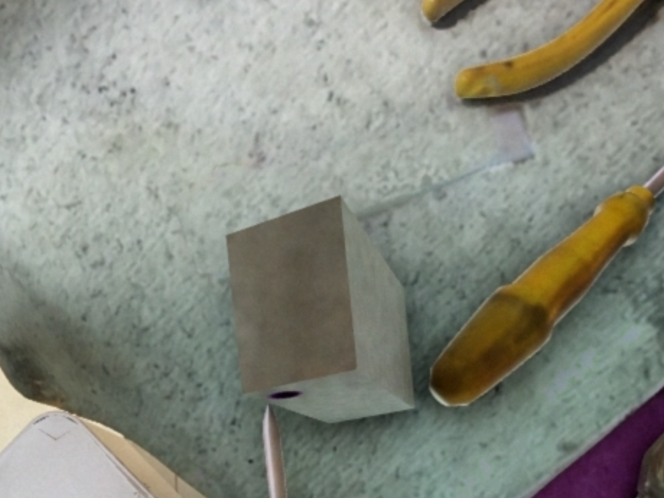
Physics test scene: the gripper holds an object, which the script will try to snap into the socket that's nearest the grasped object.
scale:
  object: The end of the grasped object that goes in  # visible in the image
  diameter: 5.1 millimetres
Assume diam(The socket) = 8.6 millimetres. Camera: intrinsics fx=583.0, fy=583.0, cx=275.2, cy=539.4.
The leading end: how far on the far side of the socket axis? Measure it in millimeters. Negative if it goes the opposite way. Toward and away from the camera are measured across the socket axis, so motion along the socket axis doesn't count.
1.7
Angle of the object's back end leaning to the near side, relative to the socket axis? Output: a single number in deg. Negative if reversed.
6
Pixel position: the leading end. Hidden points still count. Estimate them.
[268, 404]
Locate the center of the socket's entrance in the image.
[285, 395]
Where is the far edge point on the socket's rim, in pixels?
[285, 398]
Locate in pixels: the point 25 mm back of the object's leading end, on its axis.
[277, 486]
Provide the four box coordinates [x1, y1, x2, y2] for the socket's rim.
[270, 391, 299, 398]
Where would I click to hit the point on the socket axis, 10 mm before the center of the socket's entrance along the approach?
[288, 428]
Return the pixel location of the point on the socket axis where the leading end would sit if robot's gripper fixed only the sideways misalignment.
[285, 401]
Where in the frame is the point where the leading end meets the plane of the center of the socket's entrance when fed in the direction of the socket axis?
[267, 398]
